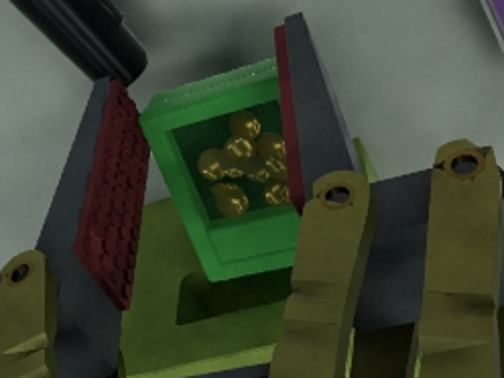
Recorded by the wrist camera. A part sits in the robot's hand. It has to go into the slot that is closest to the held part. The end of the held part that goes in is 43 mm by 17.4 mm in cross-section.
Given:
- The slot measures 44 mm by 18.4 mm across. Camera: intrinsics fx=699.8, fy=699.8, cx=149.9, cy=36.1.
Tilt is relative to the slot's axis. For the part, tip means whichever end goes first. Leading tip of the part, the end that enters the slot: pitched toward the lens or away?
Toward the lens
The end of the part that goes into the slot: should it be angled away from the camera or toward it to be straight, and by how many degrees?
Away from the camera, 8°
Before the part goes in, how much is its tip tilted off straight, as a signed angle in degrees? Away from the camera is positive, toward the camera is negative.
-8°
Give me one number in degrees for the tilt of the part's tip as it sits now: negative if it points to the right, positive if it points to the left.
+7°
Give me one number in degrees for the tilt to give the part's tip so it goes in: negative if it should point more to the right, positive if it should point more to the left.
-7°
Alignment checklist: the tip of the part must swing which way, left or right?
right
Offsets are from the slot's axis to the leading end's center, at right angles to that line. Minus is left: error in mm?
13.5 mm
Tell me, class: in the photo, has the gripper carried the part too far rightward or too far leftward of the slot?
It has carried it too far rightward.
